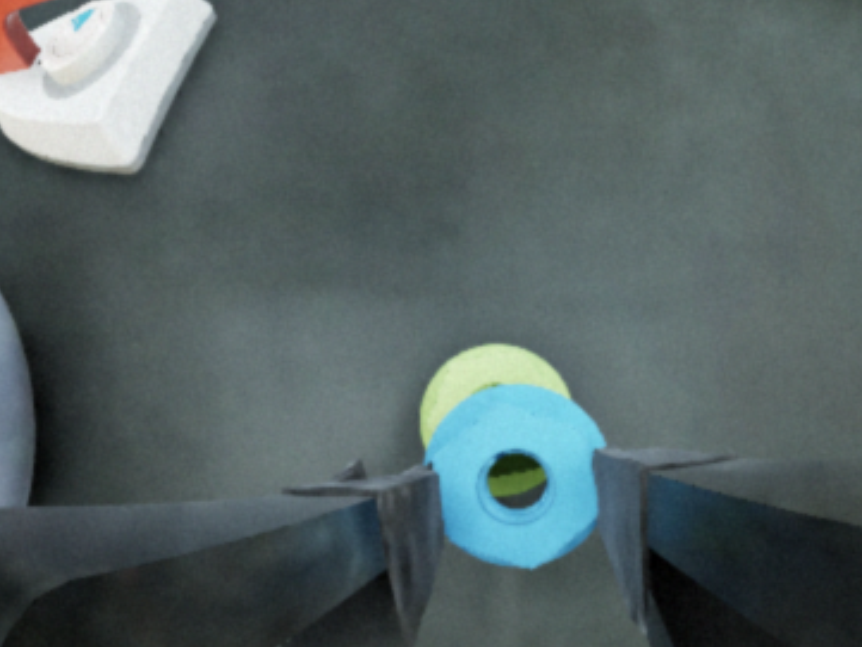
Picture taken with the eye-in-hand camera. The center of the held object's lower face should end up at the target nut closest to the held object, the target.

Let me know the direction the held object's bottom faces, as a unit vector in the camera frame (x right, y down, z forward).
[0.01, 0.23, 0.97]
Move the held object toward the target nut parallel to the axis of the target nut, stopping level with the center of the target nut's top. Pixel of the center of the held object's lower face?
[516, 476]
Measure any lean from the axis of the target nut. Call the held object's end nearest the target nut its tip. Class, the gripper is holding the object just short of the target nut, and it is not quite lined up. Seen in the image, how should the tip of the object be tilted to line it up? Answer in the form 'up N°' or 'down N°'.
down 8°
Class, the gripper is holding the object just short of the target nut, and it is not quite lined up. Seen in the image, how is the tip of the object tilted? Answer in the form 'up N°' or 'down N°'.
up 8°
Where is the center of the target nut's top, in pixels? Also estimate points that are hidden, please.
[496, 414]
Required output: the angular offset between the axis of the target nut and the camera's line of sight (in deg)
6°
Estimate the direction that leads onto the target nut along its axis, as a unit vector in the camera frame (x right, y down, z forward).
[-0.03, 0.36, 0.93]
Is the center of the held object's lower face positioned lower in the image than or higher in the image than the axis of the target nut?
lower
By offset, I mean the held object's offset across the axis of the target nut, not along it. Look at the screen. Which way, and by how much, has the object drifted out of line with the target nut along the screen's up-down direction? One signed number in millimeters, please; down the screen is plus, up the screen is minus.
+12.4 mm
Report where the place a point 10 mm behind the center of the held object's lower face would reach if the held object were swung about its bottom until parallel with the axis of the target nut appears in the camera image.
[518, 477]
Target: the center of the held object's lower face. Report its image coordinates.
[517, 476]
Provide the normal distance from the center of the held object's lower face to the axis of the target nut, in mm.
13.0 mm
